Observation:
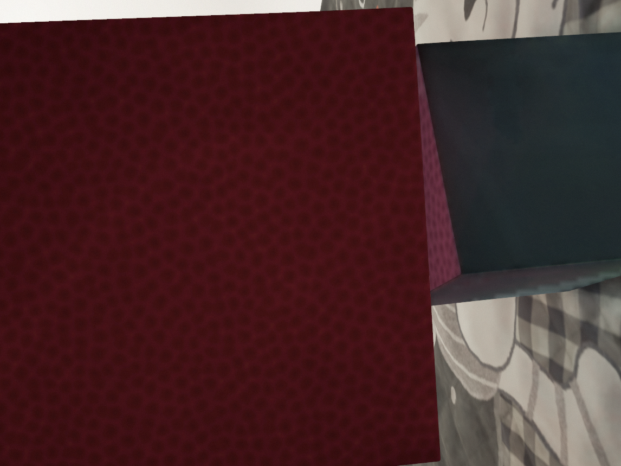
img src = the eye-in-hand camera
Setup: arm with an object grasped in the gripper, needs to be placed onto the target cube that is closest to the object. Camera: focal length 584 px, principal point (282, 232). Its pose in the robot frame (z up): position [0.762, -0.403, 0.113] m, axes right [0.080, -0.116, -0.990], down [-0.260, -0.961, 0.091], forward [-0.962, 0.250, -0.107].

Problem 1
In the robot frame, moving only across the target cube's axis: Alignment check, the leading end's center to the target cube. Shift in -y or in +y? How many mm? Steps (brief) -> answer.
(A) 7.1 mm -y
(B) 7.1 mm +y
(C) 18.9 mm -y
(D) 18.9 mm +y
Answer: Move down in the image ≈ -10.7 mm, along [-0.27, -0.96, 0.00]
Move away from the camera ≈ -11.6 mm, along [-0.96, 0.27, 0.00]
y: -10.7 × -0.96 + -11.6 × 0.27 = 7.1 mm
=> B
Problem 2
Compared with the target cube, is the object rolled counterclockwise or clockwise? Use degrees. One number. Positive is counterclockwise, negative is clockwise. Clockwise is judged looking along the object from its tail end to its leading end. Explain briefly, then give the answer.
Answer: Across its leading end, its midline runs from (362, 67) to (383, 396)
Matched to the target cube, that would run from (353, 84) to (396, 404)
So it's rolled about 16° clockwise
=> -16
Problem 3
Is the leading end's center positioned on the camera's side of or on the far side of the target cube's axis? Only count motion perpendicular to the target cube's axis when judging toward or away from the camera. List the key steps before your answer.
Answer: Leading end at (373, 233), target cube at (402, 194)
Gap along the axis ≈ 6.5 mm
Pushed straight on, it lands at (393, 231)
Its miss has a component of 12.0 px away from the camera
Scale that way ≈ 1.03 px/mm
Offset = 12.0 / 1.03 = 11.7 mm
=> far side
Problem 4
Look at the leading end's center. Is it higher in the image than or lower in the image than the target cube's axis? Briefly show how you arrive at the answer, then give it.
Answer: Leading end at (373, 233), target cube at (402, 194)
Gap along the axis ≈ 6.5 mm
Pushed straight on, it lands at (393, 231)
Its miss has a component of 36.1 px down in the image
Scale that way ≈ 3.39 px/mm
Offset = 36.1 / 3.39 = 10.6 mm
=> lower
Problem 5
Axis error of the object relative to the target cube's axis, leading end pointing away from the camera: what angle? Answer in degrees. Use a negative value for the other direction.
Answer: -1
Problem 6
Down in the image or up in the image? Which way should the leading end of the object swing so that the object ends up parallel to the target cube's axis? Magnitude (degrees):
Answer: 1 degree up
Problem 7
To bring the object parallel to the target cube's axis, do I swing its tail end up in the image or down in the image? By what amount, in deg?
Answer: 1 degree down
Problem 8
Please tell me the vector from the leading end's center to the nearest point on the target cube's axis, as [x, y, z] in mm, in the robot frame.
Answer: [14.0, 7.2, 0.0]
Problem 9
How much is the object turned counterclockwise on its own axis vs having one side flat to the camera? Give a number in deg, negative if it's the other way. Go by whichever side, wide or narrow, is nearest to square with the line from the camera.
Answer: -2
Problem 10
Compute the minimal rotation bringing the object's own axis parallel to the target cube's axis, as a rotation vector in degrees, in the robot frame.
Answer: [1, 1, 0]
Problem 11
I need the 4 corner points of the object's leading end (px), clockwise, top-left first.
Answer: (414, 5), (443, 464), (350, 358), (333, 102)
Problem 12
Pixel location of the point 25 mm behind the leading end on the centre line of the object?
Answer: (291, 239)
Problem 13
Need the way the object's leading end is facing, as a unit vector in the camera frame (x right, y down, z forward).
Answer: [0.99, -0.07, 0.09]
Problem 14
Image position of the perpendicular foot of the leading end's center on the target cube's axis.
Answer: (380, 196)
